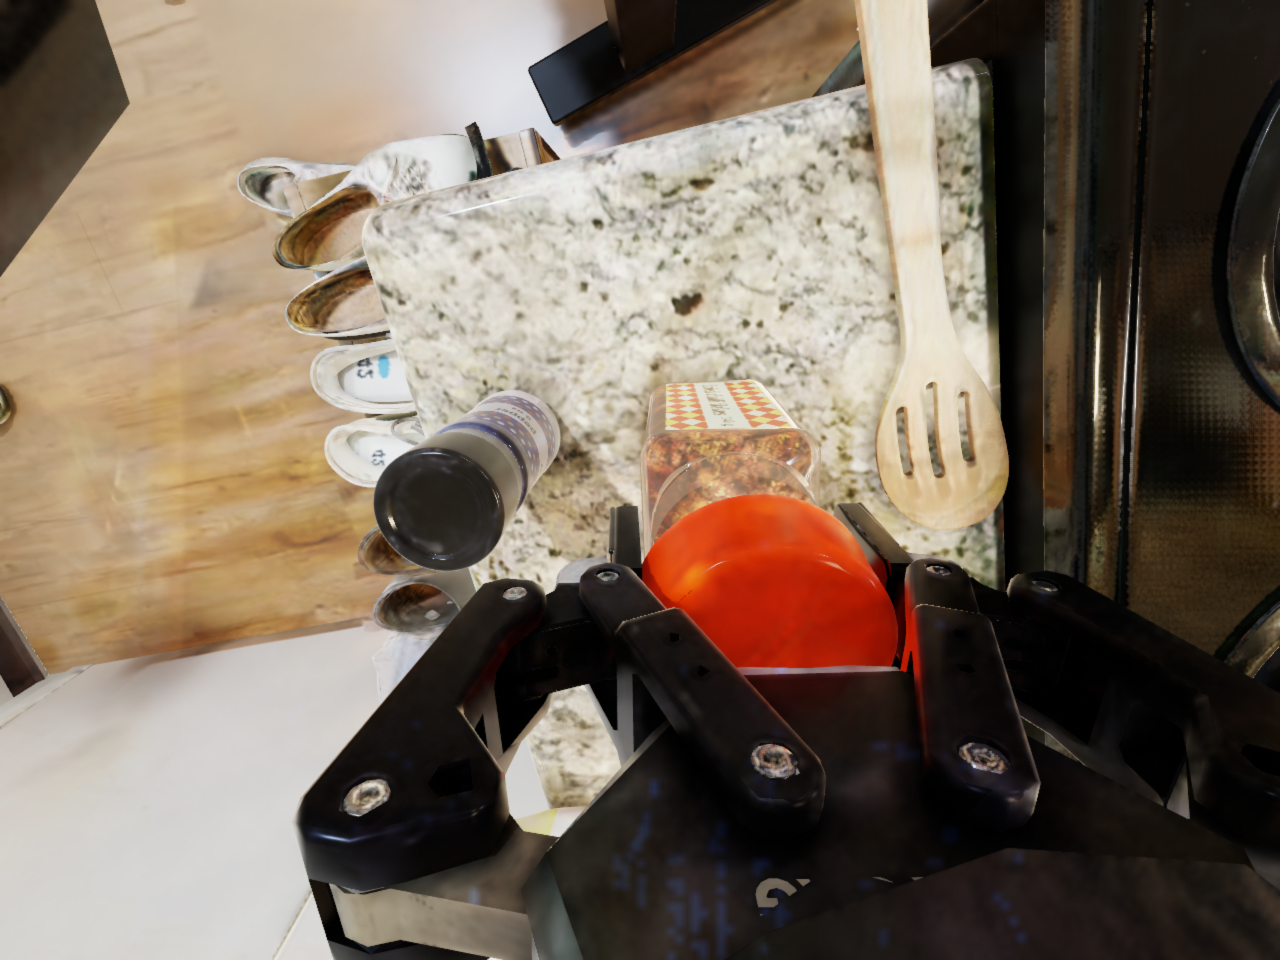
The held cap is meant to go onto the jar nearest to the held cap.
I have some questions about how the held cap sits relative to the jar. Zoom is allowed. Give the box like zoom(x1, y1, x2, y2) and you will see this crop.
zoom(500, 400, 870, 770)
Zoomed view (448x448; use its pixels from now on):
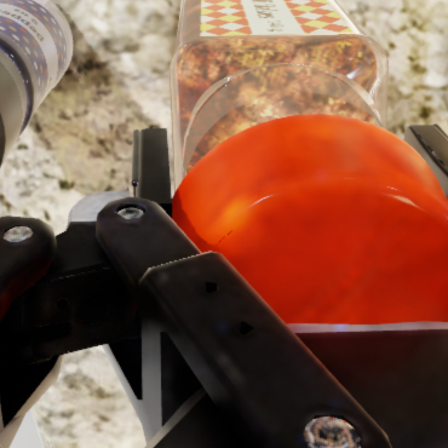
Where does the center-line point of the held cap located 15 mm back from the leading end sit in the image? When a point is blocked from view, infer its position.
[318, 286]
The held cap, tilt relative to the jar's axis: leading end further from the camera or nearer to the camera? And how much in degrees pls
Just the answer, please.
7° nearer
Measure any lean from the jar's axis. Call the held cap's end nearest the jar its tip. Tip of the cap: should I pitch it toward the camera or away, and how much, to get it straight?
Away, 7°
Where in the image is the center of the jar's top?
[294, 198]
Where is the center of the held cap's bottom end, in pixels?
[302, 237]
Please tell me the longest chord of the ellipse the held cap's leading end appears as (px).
284
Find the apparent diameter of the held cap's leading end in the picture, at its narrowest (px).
227
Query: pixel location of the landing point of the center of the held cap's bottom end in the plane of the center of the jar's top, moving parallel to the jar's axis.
[291, 198]
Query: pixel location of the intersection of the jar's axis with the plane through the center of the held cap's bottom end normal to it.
[306, 237]
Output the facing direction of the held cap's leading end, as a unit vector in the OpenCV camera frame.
[-0.02, -0.43, 0.90]
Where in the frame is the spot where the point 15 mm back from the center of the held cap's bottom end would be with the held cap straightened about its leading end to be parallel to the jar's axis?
[314, 278]
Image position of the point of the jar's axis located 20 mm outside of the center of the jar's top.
[307, 243]
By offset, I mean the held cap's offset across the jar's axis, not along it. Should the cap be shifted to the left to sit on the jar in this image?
No
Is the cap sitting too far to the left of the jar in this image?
Yes
